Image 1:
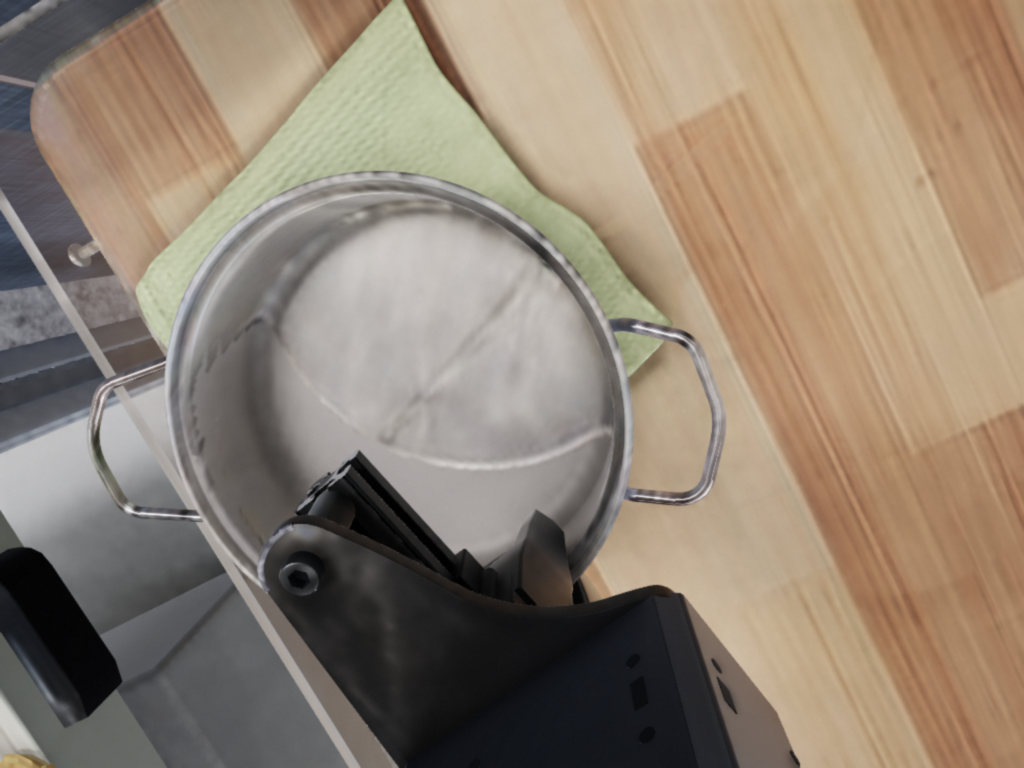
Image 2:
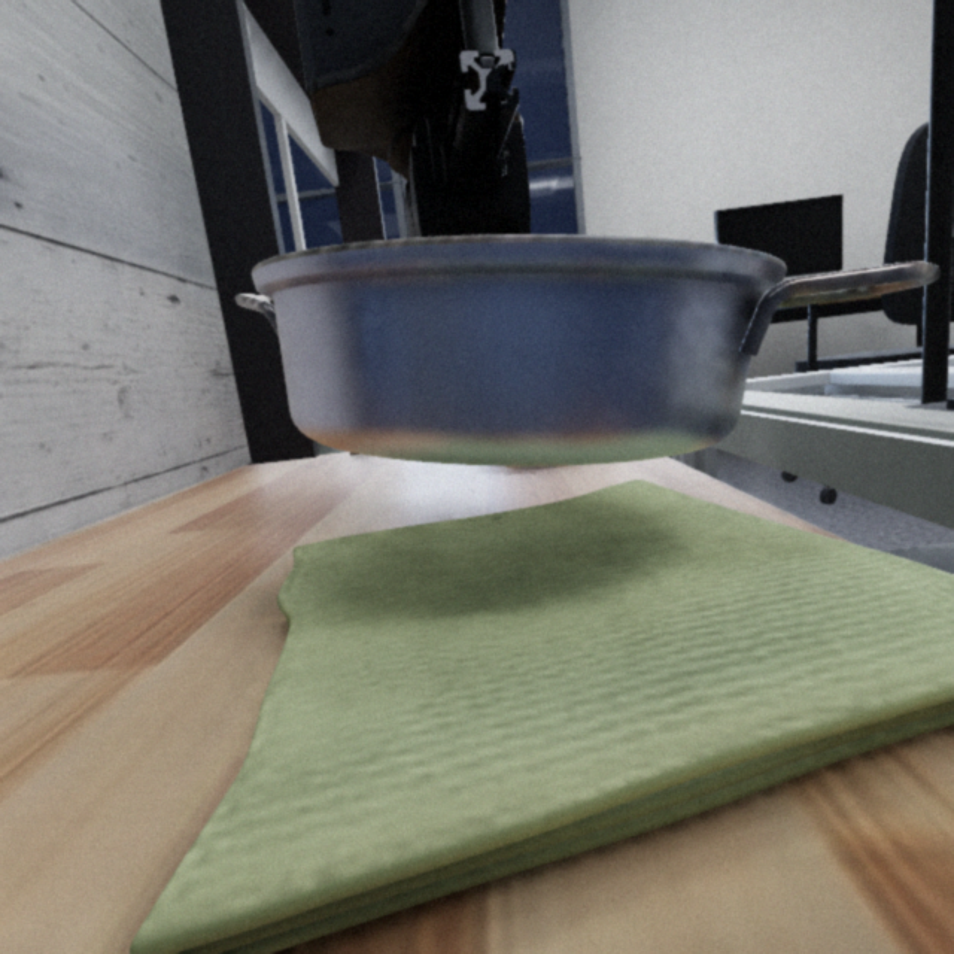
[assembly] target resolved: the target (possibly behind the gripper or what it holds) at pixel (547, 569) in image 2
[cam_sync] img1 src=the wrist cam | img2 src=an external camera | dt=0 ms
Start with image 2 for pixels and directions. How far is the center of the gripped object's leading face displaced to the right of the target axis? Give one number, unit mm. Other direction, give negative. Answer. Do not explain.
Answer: -4.6

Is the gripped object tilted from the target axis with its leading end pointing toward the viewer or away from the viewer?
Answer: Away

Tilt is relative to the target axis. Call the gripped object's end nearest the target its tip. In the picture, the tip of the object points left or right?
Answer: left

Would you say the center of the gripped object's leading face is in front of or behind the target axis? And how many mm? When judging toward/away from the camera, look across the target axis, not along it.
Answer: Behind, 18.7 mm

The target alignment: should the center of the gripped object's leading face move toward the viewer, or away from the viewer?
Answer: Toward
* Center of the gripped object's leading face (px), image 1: (430, 390)
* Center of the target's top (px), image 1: (400, 312)
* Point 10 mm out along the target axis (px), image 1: (391, 317)
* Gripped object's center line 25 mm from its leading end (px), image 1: (393, 418)
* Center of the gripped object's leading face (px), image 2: (509, 428)
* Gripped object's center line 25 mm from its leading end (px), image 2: (511, 306)
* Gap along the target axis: 25.2 mm
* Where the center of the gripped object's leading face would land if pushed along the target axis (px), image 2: (521, 541)
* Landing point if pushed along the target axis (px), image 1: (447, 369)
